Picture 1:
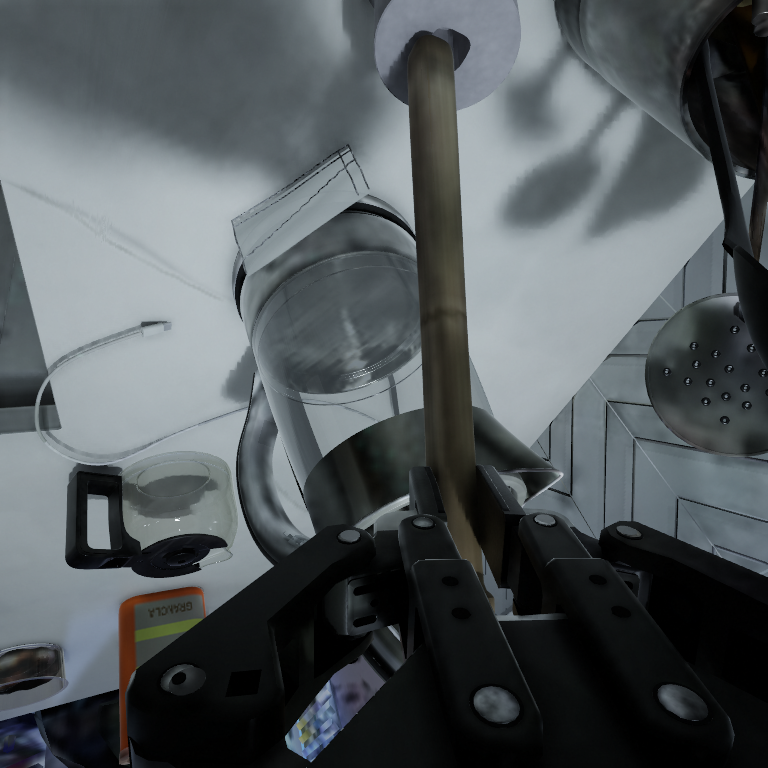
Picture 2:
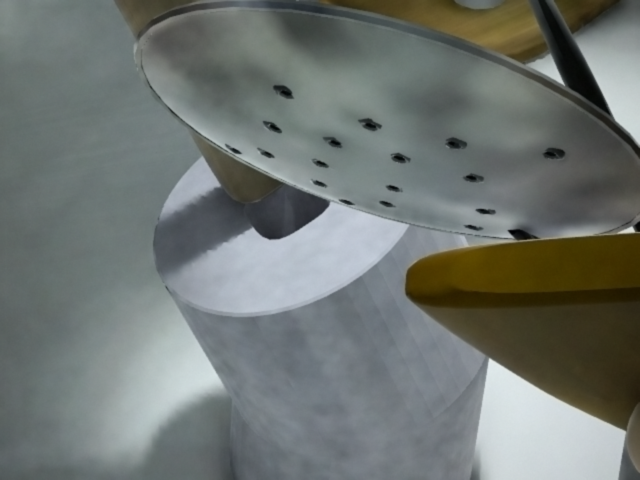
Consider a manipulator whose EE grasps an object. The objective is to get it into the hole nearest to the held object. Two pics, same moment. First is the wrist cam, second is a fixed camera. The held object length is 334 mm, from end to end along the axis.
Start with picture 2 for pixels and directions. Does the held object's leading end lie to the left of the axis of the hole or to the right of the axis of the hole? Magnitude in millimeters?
left, 2.4 mm
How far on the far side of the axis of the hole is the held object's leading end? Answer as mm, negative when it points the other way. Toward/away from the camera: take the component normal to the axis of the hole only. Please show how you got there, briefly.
Picture 2: leading end at [262, 177], hole at [287, 203]
Picture 1: leading end at [429, 51], hole at [446, 50]
Let g be the gap along the axis, d the offset away from picture 2's camera, and s the offset to the right in picture 2
s ≈ -2.4 mm
In picture 2 it looks 8.1 mm out along the axis: 0.77 g + 0.64 d = 8.1
In picture 1 it looks -0.8 mm out along the axis: 0.58 g - 0.55 d - 0.6 s = -0.8
Solving: g = 3.8 mm, d = 8.1 mm
Final answer: 8.1
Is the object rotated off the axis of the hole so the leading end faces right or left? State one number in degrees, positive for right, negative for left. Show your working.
Leading end at [262, 177]
50 mm back along its center line: [176, 25]
If it were straight, that would be at [179, 22]
The difference has a component of 4.2 px left
At about 4.53 px/mm, that's 4.2 / 4.53 = 0.9 mm
Its tail end leans asin(0.9 / 50) = 1° that way, so its leading end points right
Final answer: 1
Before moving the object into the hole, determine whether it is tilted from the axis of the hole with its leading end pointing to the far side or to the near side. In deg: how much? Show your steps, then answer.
If it were straight, the object would be seen about 51° from end-on
It's seen about 50° from end-on
Its tail end leans 51 - 50 = 1° to the near side, so its leading end points to the far side
Final answer: far side, 1°
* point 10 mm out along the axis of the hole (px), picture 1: [447, 65]
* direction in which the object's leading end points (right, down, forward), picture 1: [0.00, -0.94, 0.35]
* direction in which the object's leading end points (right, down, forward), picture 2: [0.36, 0.66, 0.66]
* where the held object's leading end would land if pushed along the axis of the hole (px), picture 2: [267, 189]
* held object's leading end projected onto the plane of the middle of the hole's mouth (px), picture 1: [429, 45]
